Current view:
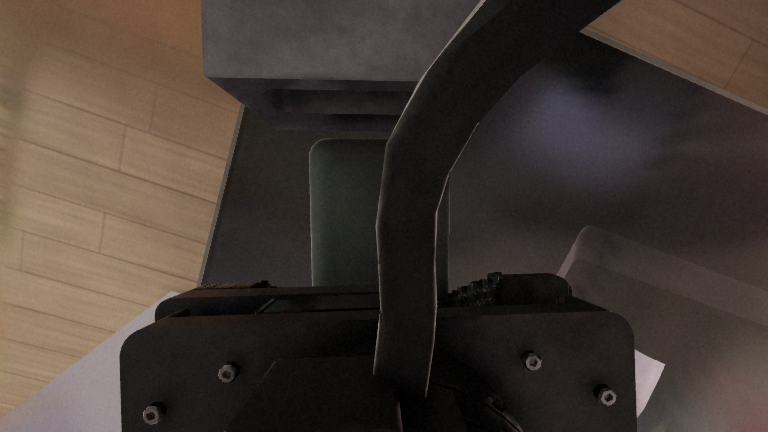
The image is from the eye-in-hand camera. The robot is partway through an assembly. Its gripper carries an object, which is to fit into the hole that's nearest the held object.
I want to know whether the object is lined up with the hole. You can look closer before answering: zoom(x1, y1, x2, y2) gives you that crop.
zoom(210, 0, 580, 370)
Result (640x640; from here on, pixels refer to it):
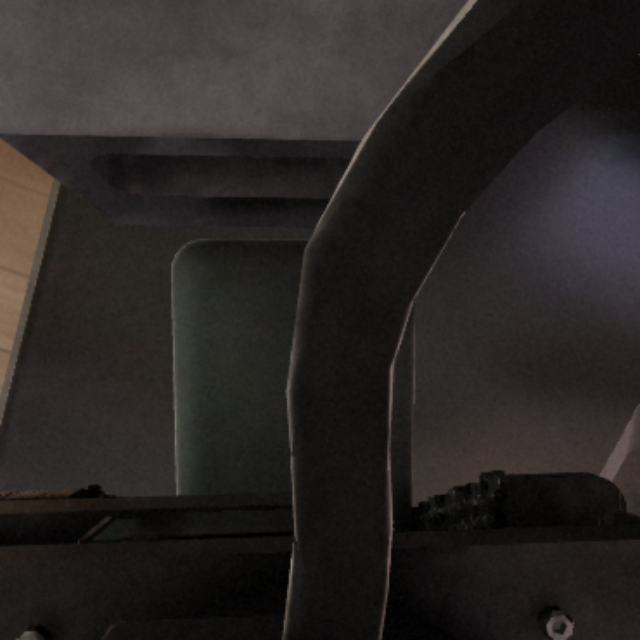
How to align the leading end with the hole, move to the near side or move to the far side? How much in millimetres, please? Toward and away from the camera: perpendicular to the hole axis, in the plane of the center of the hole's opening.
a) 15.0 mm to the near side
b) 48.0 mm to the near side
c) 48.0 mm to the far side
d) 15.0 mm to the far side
a
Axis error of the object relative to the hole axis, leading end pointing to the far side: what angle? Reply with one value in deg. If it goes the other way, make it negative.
-1
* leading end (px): (294, 242)
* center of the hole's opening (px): (241, 179)
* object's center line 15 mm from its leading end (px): (294, 295)
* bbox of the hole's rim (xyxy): [74, 153, 393, 199]
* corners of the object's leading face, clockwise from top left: (183, 235), (404, 236), (389, 248), (196, 248)
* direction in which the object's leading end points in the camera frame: [0.00, -1.00, -0.08]
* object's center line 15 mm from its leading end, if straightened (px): (294, 295)
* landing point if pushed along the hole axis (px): (294, 197)
